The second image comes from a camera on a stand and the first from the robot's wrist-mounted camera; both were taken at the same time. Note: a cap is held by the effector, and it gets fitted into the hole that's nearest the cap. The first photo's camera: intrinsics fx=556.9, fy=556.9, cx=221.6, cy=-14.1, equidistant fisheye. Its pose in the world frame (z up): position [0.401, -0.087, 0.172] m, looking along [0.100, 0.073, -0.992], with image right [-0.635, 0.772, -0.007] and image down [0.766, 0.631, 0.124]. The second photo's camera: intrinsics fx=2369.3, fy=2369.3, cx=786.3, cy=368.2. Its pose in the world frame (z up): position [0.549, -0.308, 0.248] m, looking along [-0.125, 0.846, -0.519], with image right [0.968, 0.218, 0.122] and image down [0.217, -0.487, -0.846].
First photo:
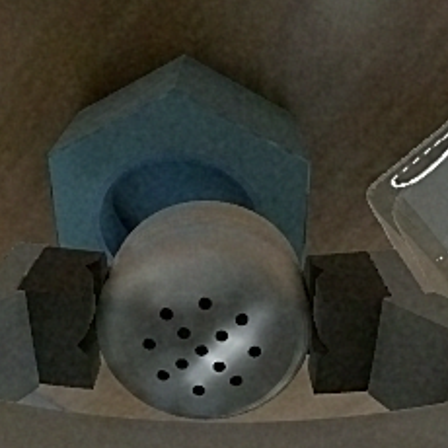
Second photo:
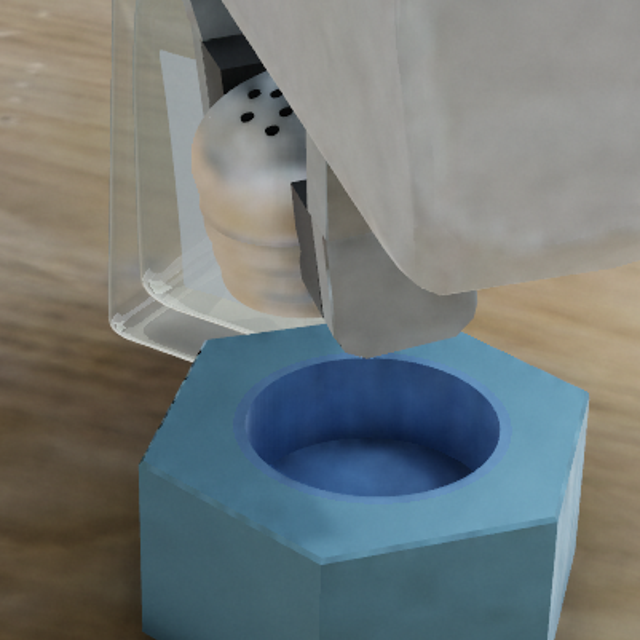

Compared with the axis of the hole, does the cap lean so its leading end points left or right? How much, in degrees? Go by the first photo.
right, 1°
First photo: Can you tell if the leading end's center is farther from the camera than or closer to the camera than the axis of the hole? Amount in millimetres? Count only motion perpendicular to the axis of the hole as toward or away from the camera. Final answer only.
closer, 3.2 mm
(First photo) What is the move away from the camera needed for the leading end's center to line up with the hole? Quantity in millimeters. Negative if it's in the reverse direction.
3.2
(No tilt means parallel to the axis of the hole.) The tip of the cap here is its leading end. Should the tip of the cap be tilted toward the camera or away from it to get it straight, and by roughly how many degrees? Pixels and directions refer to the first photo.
Toward the camera, 16°
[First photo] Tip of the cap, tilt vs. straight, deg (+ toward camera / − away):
-16°
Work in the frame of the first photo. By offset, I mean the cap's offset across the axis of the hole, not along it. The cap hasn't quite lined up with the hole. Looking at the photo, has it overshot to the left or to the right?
It has overshot to the right.
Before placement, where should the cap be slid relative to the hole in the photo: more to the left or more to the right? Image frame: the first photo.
It should be slid more to the left.
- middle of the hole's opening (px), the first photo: (177, 228)
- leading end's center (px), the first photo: (206, 290)
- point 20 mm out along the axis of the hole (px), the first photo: (169, 284)
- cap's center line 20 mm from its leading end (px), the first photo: (202, 342)
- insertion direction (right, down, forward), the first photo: [0.01, -0.12, 0.99]
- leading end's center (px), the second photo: (344, 241)
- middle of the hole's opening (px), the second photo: (374, 424)
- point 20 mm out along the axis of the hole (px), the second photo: (378, 296)
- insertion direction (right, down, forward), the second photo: [-0.12, 0.85, 0.52]
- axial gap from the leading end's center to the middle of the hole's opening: 24.7 mm
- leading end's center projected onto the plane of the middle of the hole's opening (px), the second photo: (340, 400)
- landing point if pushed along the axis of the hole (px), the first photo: (210, 218)
